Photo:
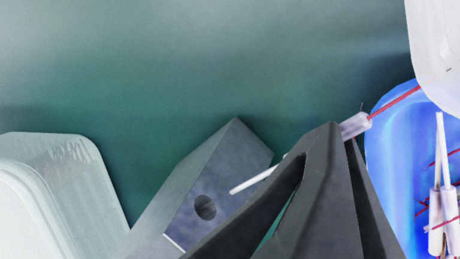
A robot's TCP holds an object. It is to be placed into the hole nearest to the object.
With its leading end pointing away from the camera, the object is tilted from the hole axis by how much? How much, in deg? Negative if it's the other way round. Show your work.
If it were straight, the object would be seen about 47° from end-on
It's seen about 42° from end-on
Its rear end leans 47 - 42 = 5° nearer to the camera, so its leading end points further from the camera
Answer: 5
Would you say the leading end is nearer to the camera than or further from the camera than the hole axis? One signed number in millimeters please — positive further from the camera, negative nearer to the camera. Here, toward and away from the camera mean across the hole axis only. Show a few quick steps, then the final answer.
Leading end at [231, 192], hole at [205, 207]
Gap along the axis ≈ 8.5 mm
Pushed straight in, it lands at [219, 200]
Its miss has a component of 15.7 px further from the camera
Scale that way ≈ 1.65 px/mm
Offset = 15.7 / 1.65 = 9.5 mm
Answer: 9.5
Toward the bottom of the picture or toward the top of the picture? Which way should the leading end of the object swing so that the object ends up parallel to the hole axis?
down
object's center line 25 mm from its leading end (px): [268, 172]
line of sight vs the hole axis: 43°
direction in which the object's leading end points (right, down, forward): [-0.59, 0.43, 0.69]
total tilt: 5°
